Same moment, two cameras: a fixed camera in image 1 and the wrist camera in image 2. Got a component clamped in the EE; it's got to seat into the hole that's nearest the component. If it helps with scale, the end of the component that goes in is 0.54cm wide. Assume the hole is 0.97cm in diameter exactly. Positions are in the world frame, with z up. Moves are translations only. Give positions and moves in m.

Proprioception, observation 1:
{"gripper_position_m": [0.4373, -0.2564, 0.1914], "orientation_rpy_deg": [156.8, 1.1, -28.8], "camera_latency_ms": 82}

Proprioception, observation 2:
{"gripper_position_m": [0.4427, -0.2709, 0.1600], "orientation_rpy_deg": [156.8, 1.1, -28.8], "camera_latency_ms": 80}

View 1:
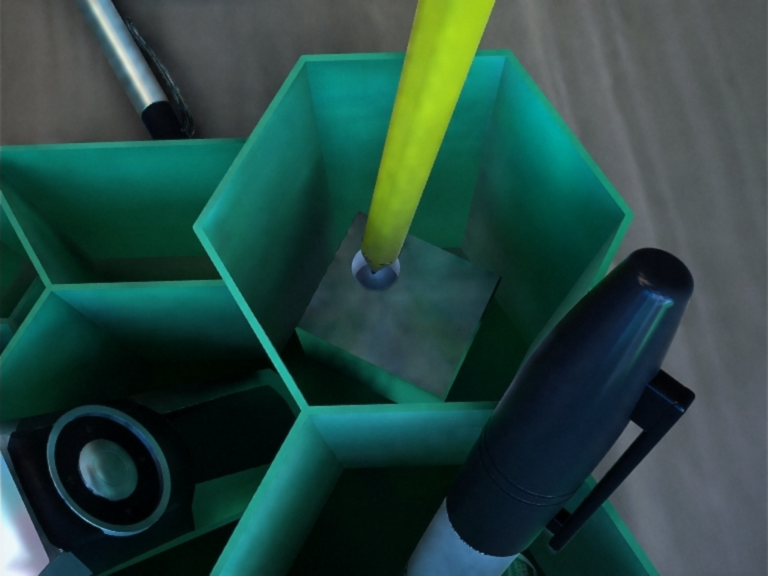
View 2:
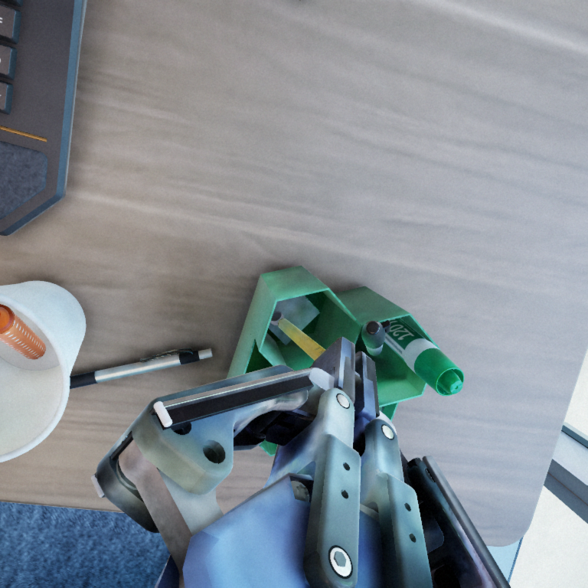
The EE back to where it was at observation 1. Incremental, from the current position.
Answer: [-0.0054, 0.0145, 0.0314]
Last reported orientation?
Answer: [156.8, 1.1, -28.8]
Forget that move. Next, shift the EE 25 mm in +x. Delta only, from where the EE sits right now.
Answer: [0.0250, 0.0000, 0.0000]
